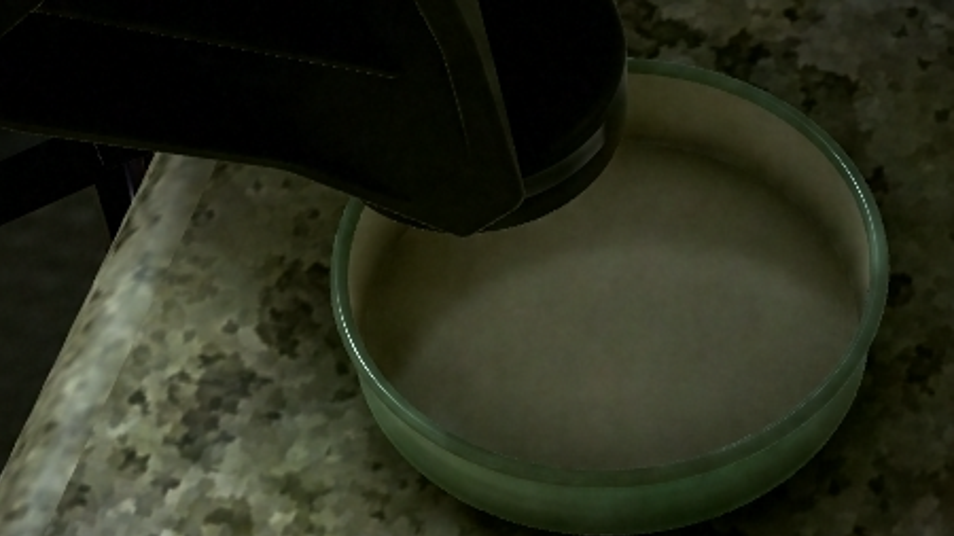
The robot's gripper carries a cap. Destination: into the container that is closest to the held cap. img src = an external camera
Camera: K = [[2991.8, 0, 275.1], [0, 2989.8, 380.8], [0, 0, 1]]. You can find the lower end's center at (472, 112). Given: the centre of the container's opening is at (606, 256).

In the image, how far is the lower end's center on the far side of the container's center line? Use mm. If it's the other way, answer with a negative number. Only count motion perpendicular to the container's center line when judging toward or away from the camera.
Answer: 9.4
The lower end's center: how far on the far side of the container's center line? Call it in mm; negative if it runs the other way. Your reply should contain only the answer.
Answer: 9.4
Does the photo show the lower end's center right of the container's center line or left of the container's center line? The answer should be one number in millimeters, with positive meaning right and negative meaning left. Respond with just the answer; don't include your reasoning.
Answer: -16.3
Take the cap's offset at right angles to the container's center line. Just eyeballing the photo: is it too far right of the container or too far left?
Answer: It's too far left.
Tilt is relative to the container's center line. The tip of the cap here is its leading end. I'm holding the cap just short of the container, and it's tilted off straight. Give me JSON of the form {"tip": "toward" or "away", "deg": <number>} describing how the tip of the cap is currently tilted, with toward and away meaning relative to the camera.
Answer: {"tip": "away", "deg": 4}
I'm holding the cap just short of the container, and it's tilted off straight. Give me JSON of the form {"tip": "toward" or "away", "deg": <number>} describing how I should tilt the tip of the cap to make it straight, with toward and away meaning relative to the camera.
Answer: {"tip": "toward", "deg": 4}
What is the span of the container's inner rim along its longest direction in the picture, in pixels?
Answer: 525 px
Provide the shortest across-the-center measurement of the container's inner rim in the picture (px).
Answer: 399 px
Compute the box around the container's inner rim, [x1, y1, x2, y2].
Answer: [346, 67, 870, 465]
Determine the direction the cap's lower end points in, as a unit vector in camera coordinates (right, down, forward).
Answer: [0.12, 0.56, 0.82]
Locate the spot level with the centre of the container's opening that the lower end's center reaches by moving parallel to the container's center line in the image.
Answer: (480, 211)
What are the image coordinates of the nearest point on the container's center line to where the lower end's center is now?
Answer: (602, 157)
